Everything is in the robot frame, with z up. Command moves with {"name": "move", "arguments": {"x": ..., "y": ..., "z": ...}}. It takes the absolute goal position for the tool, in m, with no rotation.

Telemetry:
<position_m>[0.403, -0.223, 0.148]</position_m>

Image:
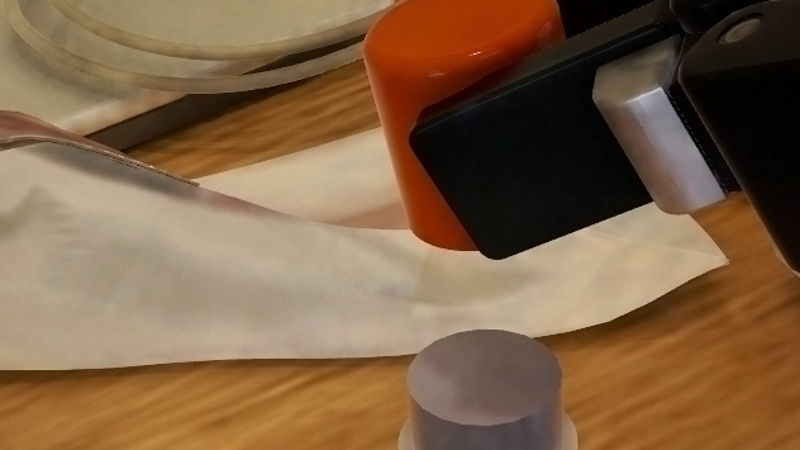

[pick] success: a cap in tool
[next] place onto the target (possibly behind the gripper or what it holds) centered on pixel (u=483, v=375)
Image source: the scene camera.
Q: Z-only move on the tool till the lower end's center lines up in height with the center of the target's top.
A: {"name": "move", "arguments": {"x": 0.403, "y": -0.223, "z": 0.128}}
